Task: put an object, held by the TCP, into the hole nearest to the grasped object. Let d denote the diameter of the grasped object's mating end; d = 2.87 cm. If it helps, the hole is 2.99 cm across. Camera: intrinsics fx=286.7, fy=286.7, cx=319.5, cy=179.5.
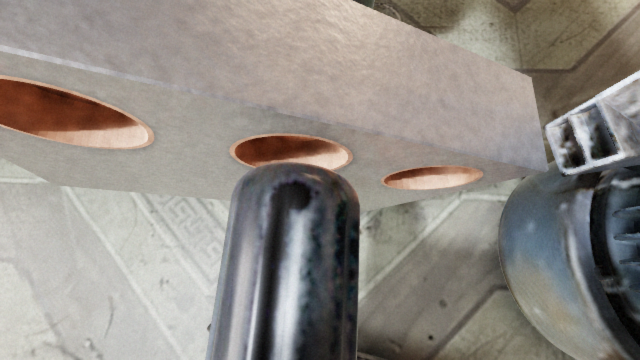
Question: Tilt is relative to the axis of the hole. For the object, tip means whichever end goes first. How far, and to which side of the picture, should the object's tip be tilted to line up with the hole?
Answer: 3.8° to the left

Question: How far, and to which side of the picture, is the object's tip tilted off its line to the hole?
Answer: 3.8° to the right

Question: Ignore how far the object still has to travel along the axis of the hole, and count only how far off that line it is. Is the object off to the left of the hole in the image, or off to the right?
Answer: It's off to the right.

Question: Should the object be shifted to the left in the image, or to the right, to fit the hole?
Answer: It should be shifted to the left.

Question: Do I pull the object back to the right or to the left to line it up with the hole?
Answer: left

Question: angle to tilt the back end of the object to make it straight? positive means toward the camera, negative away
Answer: -2.1°

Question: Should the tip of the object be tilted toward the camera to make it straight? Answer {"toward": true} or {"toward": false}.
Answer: {"toward": true}

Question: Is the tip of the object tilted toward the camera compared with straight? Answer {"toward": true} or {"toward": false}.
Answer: {"toward": false}

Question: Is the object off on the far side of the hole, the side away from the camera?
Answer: No

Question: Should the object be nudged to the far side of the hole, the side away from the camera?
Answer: Yes
